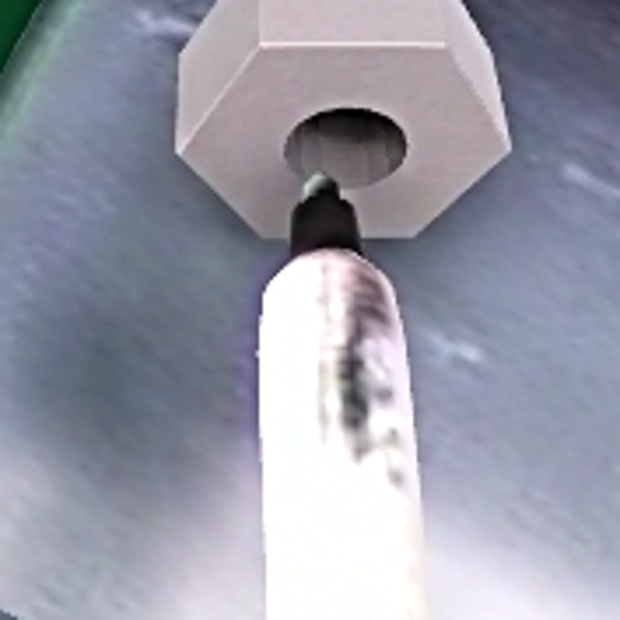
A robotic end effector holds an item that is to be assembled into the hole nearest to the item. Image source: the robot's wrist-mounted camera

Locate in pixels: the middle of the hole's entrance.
(345, 150)

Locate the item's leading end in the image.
(320, 177)

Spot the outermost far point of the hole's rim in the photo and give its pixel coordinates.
(348, 189)

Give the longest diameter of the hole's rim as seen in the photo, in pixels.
122 px

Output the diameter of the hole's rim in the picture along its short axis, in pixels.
80 px

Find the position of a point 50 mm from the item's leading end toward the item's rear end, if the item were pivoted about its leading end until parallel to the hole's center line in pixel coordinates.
(345, 537)

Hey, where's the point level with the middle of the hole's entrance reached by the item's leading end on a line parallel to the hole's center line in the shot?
(319, 160)

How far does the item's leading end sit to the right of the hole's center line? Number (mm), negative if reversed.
-3.3

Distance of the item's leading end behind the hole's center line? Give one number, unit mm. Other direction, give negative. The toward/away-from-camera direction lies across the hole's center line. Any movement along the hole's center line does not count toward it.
1.6

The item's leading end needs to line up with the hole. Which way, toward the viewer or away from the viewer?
toward

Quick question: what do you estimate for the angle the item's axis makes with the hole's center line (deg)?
1 degree
